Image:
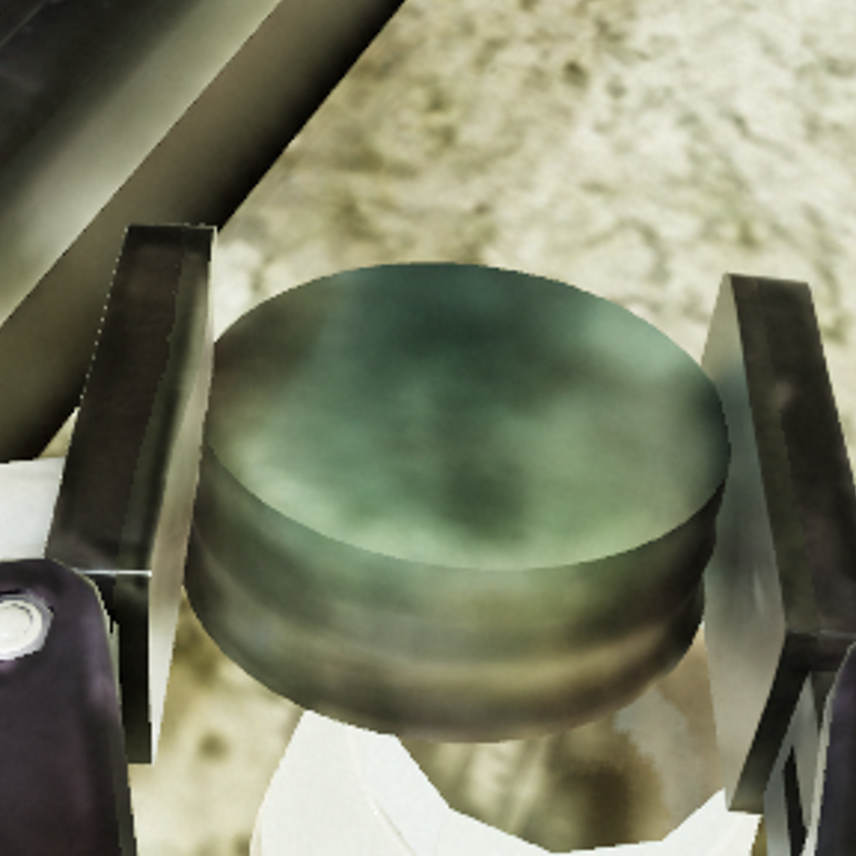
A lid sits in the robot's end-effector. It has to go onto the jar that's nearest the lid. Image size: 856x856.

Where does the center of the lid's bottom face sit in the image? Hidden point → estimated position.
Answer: [443, 548]

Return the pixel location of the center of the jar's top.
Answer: [566, 649]

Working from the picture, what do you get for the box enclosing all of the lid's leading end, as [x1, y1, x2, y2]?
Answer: [180, 402, 705, 745]

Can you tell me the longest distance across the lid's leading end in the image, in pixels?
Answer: 529

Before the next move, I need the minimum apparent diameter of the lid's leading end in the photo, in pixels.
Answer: 337

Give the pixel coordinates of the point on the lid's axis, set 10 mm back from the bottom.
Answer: [455, 448]

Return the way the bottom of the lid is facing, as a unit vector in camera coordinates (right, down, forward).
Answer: [-0.09, 0.92, 0.38]

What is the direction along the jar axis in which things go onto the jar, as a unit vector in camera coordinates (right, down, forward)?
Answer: [-0.07, 0.68, 0.73]

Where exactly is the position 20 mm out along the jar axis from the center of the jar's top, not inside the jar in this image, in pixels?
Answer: [597, 543]

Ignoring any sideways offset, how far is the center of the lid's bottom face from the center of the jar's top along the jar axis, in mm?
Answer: 17 mm

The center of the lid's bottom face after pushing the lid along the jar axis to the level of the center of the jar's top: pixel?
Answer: [430, 637]

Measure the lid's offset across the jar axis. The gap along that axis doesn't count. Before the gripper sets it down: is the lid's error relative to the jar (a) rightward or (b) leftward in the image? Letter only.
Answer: b

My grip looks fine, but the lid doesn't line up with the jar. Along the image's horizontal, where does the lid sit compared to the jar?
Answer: To the left of it.

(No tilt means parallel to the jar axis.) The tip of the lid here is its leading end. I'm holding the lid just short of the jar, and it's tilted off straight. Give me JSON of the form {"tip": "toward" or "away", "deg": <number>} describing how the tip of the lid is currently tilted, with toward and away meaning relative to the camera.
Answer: {"tip": "toward", "deg": 24}

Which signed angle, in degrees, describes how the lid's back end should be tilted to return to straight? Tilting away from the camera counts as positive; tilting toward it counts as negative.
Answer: -24°
